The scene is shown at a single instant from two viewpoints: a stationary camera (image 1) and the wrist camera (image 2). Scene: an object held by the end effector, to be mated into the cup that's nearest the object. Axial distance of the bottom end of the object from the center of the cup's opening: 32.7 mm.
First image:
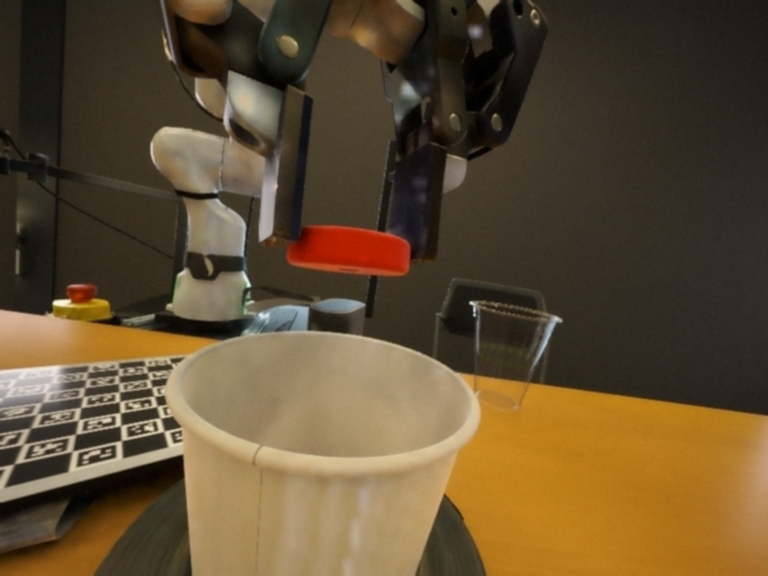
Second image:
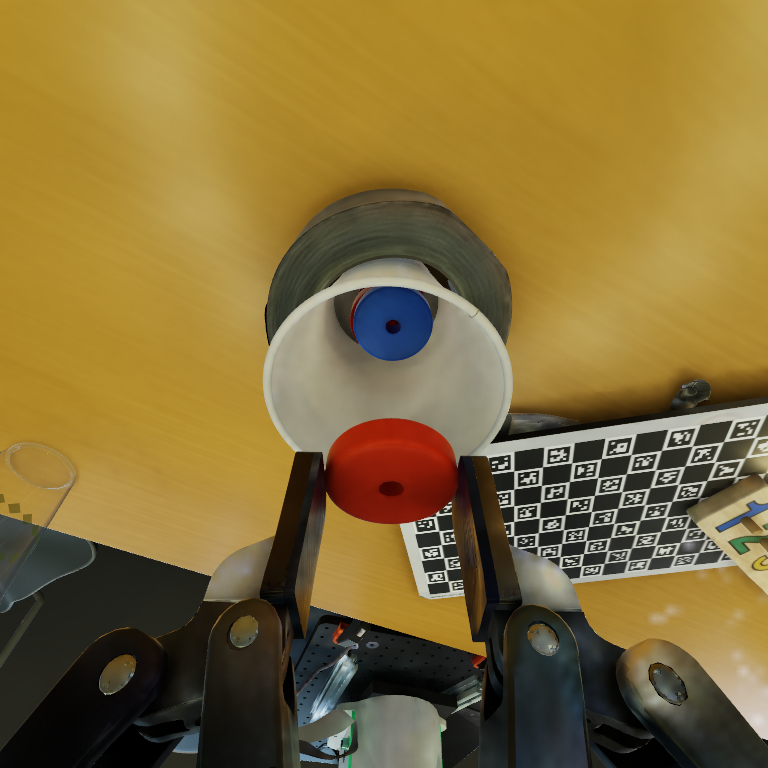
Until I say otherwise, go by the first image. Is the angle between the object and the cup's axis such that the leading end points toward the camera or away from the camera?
Toward
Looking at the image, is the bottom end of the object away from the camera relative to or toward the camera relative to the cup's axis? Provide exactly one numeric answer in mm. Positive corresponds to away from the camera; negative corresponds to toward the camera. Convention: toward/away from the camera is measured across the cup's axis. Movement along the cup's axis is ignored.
0
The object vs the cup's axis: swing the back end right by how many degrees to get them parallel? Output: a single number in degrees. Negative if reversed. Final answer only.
+3
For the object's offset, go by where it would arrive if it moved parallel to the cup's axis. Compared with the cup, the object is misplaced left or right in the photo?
Left
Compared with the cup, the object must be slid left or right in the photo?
Right
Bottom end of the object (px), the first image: (348, 270)
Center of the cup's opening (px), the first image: (336, 371)
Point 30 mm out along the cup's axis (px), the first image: (349, 279)
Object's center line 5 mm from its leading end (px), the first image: (349, 254)
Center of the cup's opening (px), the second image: (388, 398)
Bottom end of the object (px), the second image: (391, 461)
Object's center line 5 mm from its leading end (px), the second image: (391, 474)
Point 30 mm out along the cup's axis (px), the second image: (389, 453)
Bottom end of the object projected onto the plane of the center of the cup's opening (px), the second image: (389, 399)
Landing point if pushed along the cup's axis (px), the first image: (334, 370)
